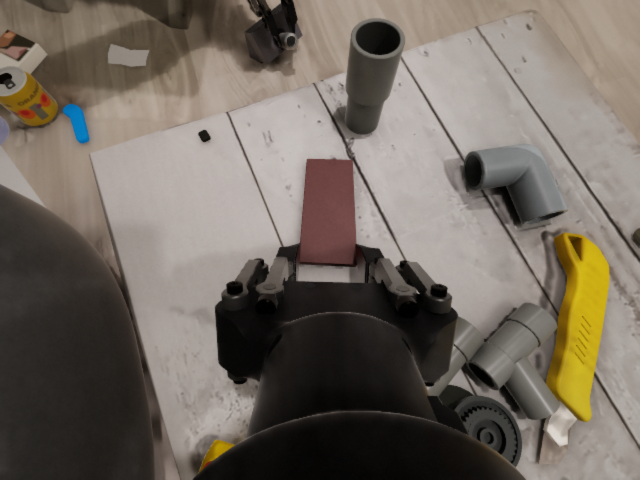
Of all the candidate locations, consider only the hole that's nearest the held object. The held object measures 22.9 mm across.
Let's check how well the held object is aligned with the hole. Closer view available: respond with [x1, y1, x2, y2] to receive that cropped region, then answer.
[230, 0, 330, 100]
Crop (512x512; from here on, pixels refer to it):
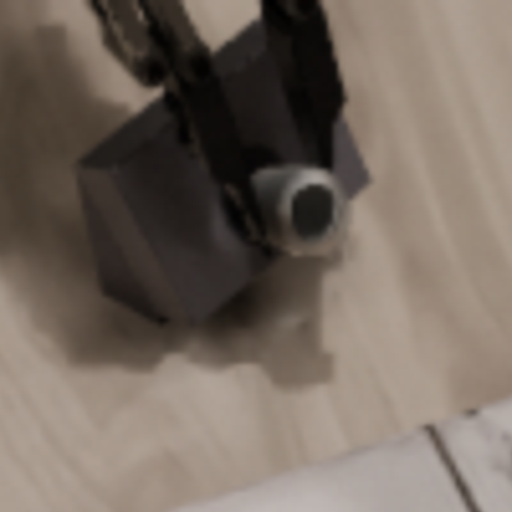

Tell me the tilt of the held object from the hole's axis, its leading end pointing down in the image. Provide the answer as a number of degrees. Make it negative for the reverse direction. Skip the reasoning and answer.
0

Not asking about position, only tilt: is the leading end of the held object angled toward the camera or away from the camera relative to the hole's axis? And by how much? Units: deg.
away, 10 degrees

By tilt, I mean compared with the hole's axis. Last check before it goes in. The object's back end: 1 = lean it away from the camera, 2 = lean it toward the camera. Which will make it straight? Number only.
1

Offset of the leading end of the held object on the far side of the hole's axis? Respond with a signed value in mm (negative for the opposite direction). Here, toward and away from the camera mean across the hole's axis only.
-2.2
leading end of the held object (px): (273, 205)
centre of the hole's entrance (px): (258, 195)
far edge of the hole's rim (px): (290, 202)
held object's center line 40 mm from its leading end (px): (313, 213)
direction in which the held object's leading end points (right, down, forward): [-0.39, -0.52, 0.76]
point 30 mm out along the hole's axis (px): (301, 204)
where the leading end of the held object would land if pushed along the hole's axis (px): (251, 201)
